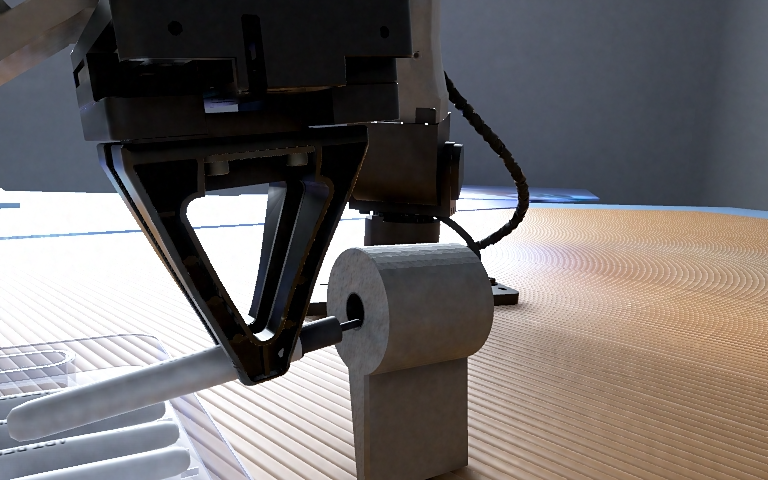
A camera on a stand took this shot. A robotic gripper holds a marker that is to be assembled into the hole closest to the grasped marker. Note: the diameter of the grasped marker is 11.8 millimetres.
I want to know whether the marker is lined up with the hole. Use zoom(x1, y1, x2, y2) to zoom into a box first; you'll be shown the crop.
zoom(280, 260, 410, 390)
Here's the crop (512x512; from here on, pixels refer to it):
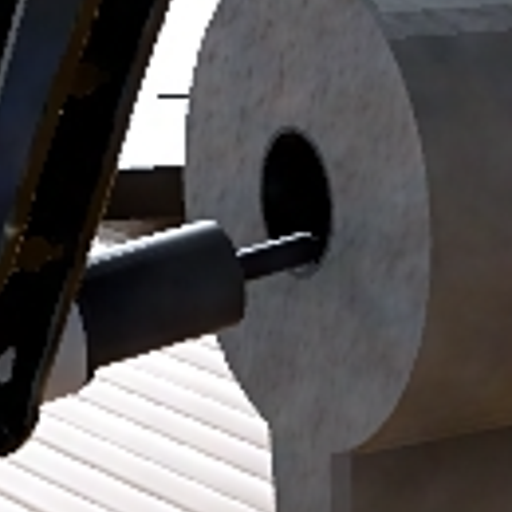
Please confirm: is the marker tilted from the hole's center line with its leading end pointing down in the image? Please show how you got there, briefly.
Leading end at [317, 244]
20 mm back along its center line: [107, 307]
If it were straight, that would be at [106, 272]
The difference has a component of 35.6 px down in the image
At about 12.32 px/mm, that's 35.6 / 12.32 = 2.9 mm
Its rear end leans asin(2.9 / 20) = 8° that way, so its leading end points up in the image
Answer: no
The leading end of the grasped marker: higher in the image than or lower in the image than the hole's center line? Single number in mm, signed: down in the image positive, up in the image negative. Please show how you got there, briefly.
Leading end at [317, 244], hole at [295, 201]
Gap along the axis ≈ 0.6 mm
Pushed straight in, it lands at [323, 244]
Its miss has a component of 45.6 px down in the image
Scale that way ≈ 11.49 px/mm
Offset = 45.6 / 11.49 = 4.0 mm
Answer: +4.0
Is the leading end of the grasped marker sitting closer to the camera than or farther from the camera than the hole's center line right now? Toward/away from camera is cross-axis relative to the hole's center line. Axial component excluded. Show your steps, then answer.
Leading end at [317, 244], hole at [295, 201]
Gap along the axis ≈ 0.6 mm
Pushed straight in, it lands at [323, 244]
Its miss has a component of 22.8 px closer to the camera
Scale that way ≈ 5.57 px/mm
Offset = 22.8 / 5.57 = 4.1 mm
Answer: closer
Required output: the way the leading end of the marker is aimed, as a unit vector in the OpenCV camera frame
[0.84, -0.19, 0.50]
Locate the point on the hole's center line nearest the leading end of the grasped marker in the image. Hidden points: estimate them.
[289, 202]
